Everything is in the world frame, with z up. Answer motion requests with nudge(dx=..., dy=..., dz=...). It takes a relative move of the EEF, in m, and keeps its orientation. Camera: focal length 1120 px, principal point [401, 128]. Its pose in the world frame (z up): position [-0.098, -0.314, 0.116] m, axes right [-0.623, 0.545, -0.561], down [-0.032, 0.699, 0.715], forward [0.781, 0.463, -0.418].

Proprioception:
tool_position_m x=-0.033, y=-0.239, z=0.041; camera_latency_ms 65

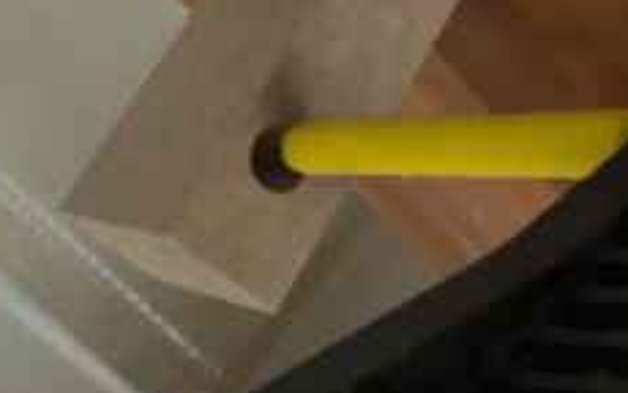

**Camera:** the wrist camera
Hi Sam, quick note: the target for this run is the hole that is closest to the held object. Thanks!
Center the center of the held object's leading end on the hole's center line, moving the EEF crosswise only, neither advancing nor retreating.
nudge(dx=0.000, dy=0.000, dz=0.003)
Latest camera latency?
65 ms
